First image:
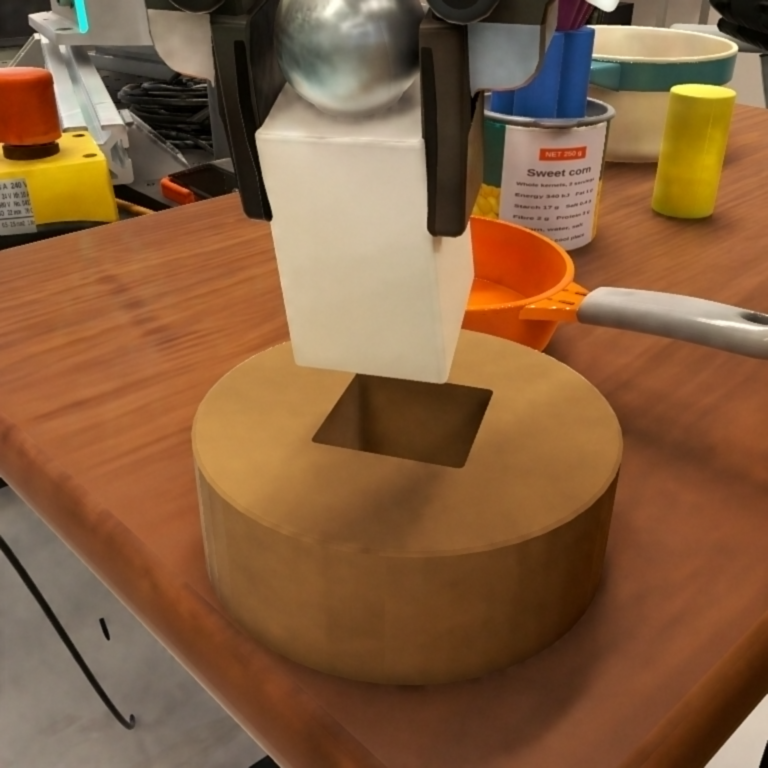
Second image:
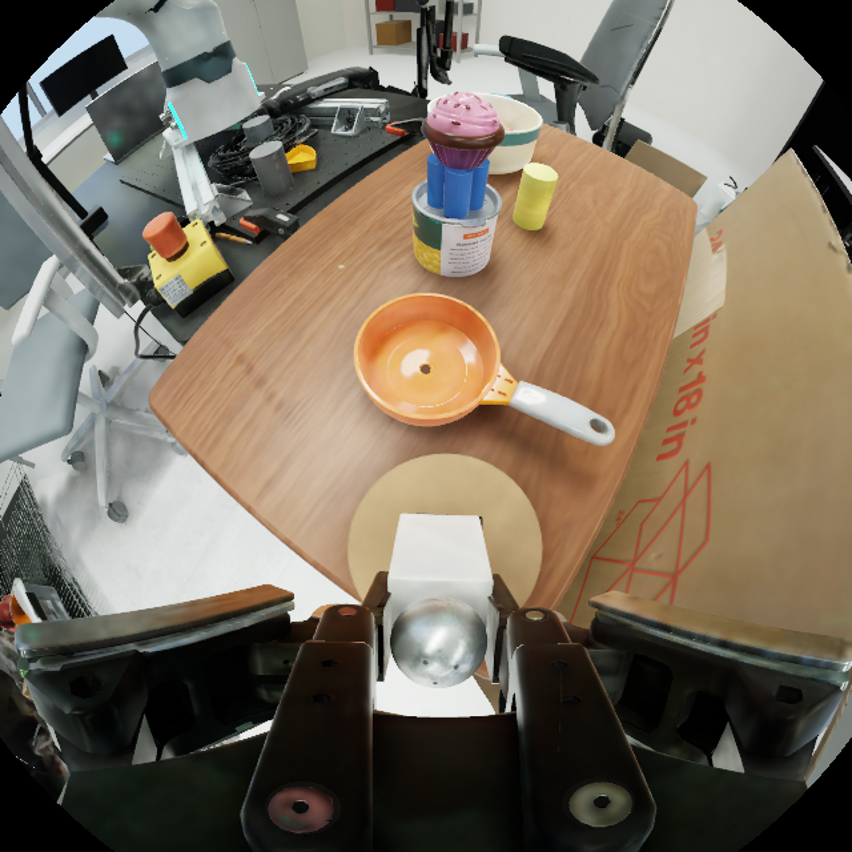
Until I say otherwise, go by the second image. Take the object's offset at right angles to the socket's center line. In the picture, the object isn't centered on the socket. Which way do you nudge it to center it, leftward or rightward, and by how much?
Rightward, 5 mm

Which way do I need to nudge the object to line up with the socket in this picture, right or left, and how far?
Right, 5 mm

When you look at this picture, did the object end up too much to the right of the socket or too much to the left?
left

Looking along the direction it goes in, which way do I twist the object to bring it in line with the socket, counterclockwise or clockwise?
Twist it 2° clockwise.

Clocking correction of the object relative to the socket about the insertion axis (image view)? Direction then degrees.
CW 2 deg

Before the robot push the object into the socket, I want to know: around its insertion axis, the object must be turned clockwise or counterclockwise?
Clockwise

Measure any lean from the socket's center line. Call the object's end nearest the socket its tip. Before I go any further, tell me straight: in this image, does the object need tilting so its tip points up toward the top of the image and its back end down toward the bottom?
No

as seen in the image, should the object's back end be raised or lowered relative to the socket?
it should be raised.

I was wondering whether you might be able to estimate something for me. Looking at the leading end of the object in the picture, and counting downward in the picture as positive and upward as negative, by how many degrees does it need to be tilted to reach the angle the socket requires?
+21°
